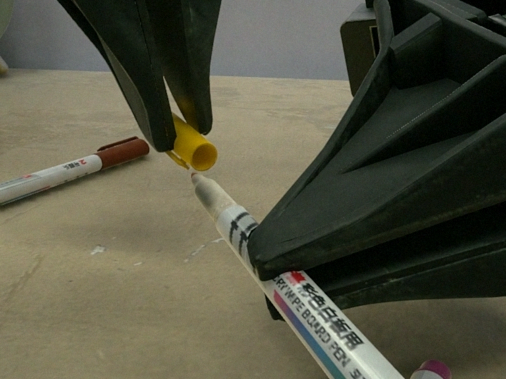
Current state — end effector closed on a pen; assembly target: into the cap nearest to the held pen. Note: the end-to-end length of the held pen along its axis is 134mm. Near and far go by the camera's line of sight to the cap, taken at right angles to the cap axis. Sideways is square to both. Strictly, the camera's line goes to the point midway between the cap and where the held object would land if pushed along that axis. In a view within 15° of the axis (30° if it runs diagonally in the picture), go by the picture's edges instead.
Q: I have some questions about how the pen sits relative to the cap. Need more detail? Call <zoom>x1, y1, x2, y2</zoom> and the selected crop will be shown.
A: <zoom>130, 110, 270, 250</zoom>
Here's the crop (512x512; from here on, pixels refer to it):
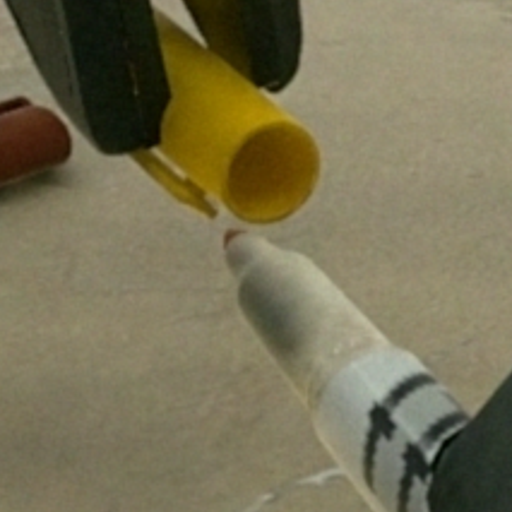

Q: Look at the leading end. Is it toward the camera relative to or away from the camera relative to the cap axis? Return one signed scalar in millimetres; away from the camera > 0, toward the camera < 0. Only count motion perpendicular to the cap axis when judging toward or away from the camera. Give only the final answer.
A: -4

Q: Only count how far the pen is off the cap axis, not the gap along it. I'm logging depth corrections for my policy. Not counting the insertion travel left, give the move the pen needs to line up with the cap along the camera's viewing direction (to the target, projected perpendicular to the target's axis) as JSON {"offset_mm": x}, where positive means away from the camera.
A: {"offset_mm": 4}

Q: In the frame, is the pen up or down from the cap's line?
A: It's down from the line in the frame.

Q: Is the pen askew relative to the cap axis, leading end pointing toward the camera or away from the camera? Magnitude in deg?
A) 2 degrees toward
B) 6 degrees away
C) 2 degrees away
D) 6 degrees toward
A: B

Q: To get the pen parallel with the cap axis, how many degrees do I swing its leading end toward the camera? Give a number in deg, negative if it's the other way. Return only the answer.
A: +6
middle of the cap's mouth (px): (271, 173)
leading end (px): (230, 234)
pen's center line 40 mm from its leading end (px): (402, 439)
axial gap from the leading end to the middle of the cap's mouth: 7 mm
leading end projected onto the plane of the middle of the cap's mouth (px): (198, 205)
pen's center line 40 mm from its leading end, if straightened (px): (453, 441)
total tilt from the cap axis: 6 degrees
